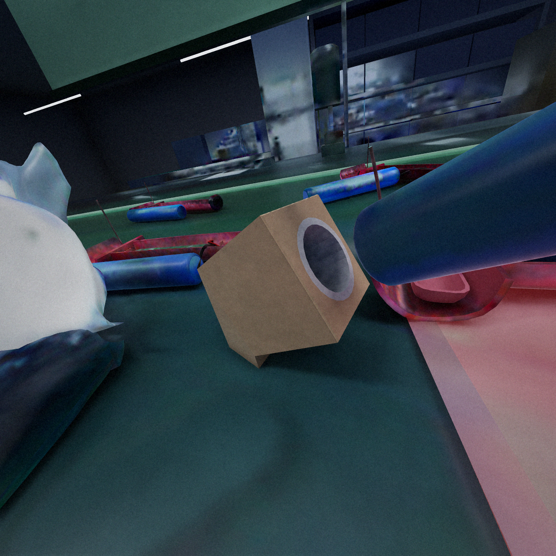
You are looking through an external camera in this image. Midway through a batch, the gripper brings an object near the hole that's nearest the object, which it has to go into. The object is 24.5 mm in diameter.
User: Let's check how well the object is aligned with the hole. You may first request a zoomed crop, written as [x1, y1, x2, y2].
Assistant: [170, 60, 510, 400]
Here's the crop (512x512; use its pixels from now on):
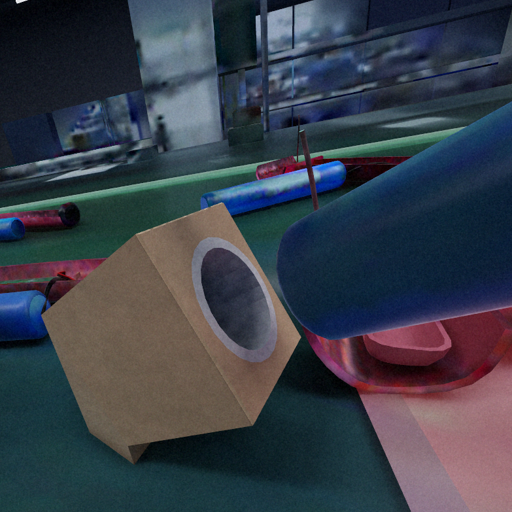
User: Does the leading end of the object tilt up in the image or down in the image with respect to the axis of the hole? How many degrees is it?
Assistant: Up, 3°
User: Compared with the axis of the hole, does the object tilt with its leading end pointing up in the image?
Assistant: Yes
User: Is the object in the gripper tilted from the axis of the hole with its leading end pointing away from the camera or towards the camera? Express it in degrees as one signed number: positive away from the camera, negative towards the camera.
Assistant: 14
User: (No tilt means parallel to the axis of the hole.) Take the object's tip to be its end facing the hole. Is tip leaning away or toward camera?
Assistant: away
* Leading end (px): [312, 282]
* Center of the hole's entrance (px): [238, 297]
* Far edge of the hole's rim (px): [261, 287]
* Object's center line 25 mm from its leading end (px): [468, 225]
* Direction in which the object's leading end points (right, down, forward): [-0.51, 0.21, 0.83]
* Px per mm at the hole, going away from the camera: 2.2
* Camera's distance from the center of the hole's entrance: 8.1 cm
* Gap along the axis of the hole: 1.58 cm
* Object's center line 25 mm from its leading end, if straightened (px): [468, 213]
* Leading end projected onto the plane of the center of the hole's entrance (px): [248, 310]
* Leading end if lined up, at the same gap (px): [302, 266]
